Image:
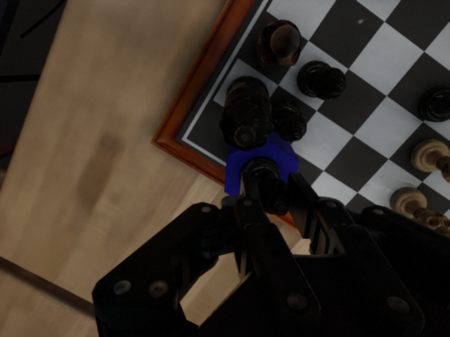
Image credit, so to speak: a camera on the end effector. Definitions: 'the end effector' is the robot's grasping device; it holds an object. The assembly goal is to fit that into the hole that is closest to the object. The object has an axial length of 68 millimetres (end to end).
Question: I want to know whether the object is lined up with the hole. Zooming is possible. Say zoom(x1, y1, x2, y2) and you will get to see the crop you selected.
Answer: zoom(150, 120, 310, 280)
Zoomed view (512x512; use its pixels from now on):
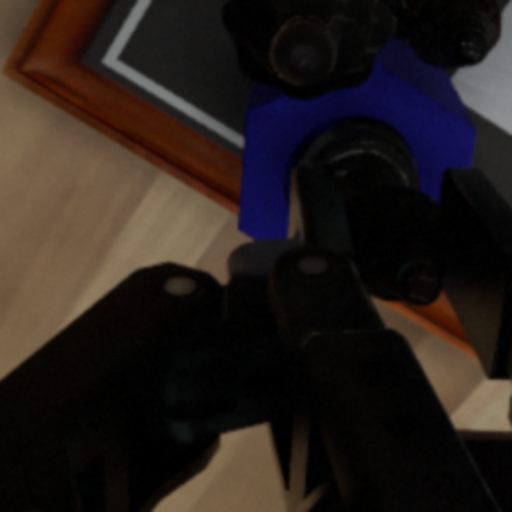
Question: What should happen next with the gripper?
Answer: Swing the object's rear end 7° left and 9° to the far side, pivoting on its leading end. Move the object 1 mm to the far side. Then push it straight in.
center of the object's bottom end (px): [357, 186]
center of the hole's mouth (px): [353, 182]
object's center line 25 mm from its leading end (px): [375, 214]
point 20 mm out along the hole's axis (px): [357, 219]
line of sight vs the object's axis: 15°
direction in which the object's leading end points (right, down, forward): [-0.02, -0.19, 0.98]
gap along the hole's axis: 5 mm
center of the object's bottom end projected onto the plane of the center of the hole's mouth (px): [356, 178]
